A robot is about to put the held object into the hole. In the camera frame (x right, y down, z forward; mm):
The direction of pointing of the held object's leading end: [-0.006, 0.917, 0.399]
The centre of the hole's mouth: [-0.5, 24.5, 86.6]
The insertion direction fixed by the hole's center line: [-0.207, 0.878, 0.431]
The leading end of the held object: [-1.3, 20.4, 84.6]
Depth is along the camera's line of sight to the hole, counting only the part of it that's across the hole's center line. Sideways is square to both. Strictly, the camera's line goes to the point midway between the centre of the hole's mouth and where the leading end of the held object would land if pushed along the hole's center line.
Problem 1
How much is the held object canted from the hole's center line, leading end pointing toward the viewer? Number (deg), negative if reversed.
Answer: +1
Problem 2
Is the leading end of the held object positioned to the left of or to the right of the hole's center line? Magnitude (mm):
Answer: 2 mm left
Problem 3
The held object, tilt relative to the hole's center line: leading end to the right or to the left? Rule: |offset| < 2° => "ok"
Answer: right
